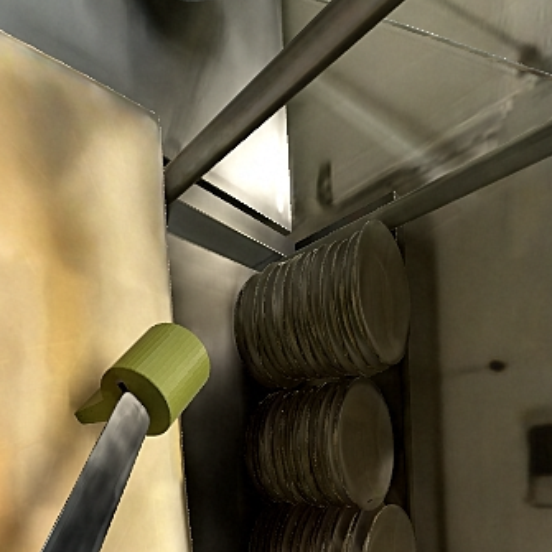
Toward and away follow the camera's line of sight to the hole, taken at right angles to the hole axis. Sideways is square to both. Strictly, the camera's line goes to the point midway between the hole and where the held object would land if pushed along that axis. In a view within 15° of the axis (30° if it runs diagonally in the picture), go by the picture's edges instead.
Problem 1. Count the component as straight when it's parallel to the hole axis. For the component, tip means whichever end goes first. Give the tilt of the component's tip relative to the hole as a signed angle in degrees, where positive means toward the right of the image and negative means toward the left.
-14.0°

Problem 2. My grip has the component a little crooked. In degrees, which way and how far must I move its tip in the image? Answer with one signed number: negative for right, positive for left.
-14.0°

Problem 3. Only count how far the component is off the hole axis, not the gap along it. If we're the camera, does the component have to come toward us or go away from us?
away from us

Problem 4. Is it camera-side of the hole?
Yes.

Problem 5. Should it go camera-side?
No.
